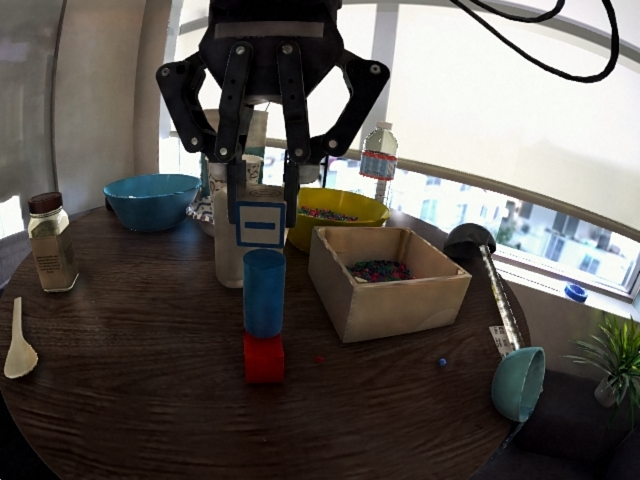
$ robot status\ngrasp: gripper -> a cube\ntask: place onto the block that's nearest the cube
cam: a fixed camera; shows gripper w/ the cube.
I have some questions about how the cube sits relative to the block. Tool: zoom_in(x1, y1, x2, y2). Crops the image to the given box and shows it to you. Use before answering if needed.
zoom_in(190, 170, 310, 290)
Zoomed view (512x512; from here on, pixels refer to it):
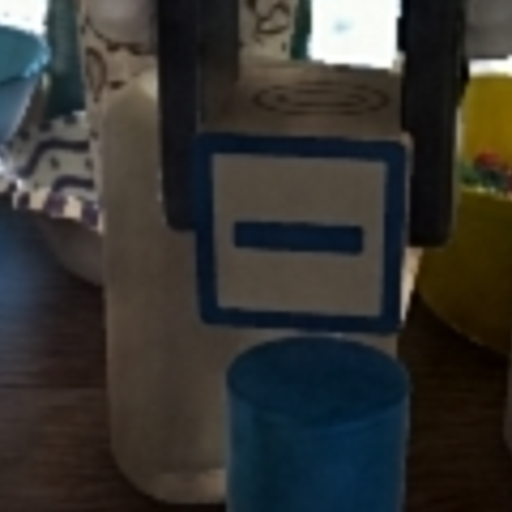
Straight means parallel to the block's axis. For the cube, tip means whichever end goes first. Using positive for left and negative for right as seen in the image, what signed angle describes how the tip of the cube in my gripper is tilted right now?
-4°
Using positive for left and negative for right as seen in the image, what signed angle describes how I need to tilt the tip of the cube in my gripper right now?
4°
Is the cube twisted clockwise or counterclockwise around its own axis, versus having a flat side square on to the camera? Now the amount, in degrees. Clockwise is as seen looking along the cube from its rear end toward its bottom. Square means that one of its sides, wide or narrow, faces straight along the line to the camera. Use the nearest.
12° clockwise
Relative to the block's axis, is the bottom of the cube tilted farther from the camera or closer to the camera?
Farther
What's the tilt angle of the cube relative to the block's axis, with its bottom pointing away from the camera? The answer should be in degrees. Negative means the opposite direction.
+4
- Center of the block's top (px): [318, 373]
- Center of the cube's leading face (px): [318, 282]
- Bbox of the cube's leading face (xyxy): [199, 234, 425, 339]
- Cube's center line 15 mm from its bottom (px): [316, 192]
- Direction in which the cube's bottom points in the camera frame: [-0.06, 0.88, 0.46]
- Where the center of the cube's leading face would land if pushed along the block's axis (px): [314, 372]
